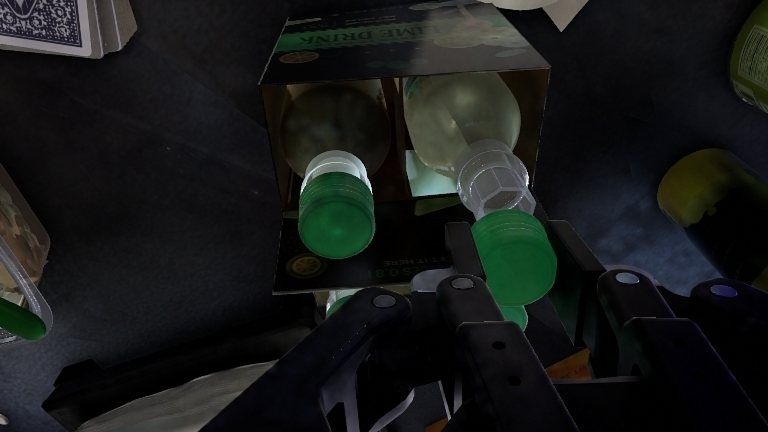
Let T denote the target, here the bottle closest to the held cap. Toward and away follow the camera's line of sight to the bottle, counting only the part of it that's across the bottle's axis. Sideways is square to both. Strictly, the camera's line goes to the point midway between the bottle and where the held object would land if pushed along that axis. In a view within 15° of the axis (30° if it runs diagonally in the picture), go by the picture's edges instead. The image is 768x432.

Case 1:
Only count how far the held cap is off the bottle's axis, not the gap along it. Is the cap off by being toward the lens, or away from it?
Away from the lens, 1.0 mm.
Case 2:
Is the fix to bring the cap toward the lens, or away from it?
Toward the lens, 1.0 mm.
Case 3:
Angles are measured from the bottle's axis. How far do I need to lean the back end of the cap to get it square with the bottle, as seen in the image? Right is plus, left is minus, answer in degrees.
2.9°
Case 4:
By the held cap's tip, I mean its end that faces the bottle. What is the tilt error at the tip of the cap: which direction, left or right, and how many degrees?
Right, 2.9°
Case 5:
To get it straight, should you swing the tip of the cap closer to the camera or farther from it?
closer
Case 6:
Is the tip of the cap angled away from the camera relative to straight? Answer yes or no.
yes
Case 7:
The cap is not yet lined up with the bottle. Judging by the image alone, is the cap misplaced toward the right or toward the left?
Toward the left
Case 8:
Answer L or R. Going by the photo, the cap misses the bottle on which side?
L
